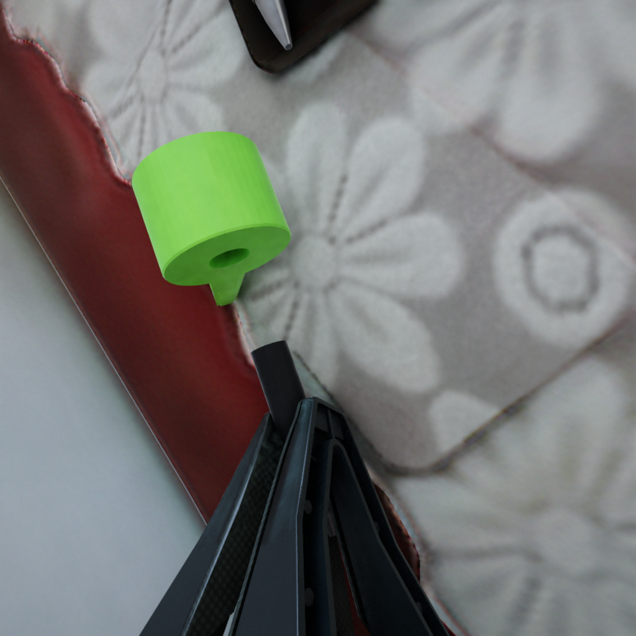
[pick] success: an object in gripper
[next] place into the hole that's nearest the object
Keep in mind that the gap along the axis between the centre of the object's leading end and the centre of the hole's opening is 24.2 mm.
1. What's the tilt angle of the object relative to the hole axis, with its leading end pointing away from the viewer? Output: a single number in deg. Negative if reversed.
1.4
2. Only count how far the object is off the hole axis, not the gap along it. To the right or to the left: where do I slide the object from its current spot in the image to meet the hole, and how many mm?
To the left, 2 mm
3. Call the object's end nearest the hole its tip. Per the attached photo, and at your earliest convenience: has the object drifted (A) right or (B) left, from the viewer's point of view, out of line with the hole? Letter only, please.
A
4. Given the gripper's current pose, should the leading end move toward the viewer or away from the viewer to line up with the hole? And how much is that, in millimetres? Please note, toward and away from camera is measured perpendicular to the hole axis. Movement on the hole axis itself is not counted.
9 mm toward
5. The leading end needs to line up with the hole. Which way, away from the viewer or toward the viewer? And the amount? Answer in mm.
9 mm toward
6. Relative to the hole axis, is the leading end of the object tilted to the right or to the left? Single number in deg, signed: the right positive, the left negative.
1.0
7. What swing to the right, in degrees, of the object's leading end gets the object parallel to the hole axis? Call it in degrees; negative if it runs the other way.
-1.0
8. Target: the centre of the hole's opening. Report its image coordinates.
[229, 258]
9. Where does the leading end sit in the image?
[268, 347]
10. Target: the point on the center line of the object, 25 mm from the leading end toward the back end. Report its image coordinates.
[299, 436]
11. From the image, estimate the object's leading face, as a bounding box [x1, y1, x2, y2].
[250, 340, 286, 354]
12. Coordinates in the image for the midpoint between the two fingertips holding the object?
[299, 419]
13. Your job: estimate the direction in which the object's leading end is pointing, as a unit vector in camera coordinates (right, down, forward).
[-0.34, -0.92, 0.18]
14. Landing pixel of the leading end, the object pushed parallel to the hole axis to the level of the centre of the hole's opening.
[238, 266]
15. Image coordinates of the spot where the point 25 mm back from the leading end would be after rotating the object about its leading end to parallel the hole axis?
[301, 436]
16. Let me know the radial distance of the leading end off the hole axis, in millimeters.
9
